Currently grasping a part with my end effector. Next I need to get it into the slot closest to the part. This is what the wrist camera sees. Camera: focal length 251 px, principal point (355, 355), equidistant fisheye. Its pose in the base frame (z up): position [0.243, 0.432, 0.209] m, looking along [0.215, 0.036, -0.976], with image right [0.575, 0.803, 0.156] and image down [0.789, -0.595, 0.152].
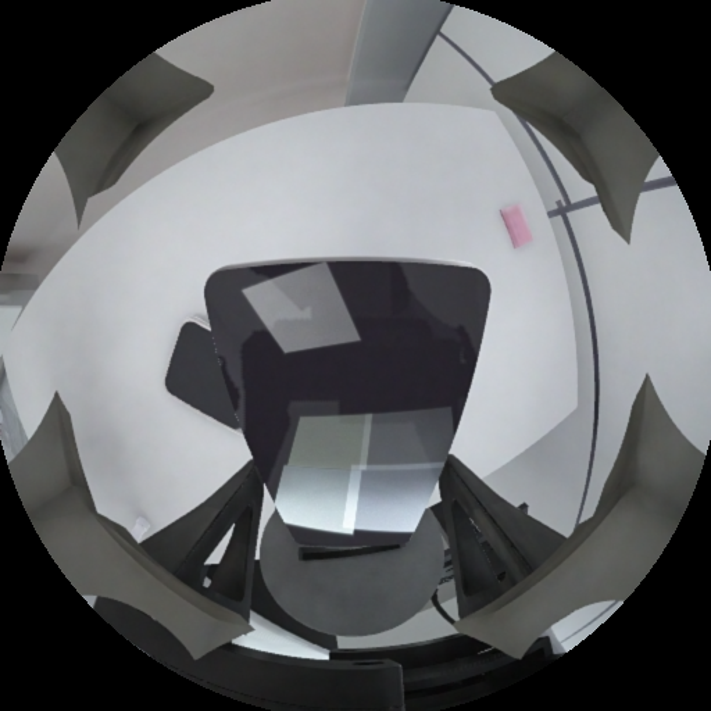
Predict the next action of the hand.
Tilt the part's rear end 3 degrees down in the image, pivoting on its leading end. Roll it 8 degrees counterclockwise, as seen from its rear end. Shift the part 2.3 mm down in the image. Then guide it straight in.

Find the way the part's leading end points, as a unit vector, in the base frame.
[0.80, -0.51, -0.33]

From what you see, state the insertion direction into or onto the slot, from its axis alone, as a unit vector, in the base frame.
[0.77, -0.51, -0.38]

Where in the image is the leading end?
(352, 541)

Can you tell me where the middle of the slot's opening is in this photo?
(352, 549)

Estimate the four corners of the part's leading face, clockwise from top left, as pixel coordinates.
(301, 534), (403, 533), (404, 544), (300, 545)

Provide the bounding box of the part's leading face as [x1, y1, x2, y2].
[300, 533, 404, 545]

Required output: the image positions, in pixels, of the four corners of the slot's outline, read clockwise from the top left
(297, 547), (402, 533), (406, 546), (298, 560)

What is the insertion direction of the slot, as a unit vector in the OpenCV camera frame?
[-0.02, 0.85, 0.52]

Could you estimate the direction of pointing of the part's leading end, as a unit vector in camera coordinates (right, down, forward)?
[0.00, 0.88, 0.47]

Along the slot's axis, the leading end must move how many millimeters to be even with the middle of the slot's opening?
Unclear when looking along the axis: probably 3 to 23 mm. A look from the side would help.

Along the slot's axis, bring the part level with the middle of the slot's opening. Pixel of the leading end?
(352, 546)
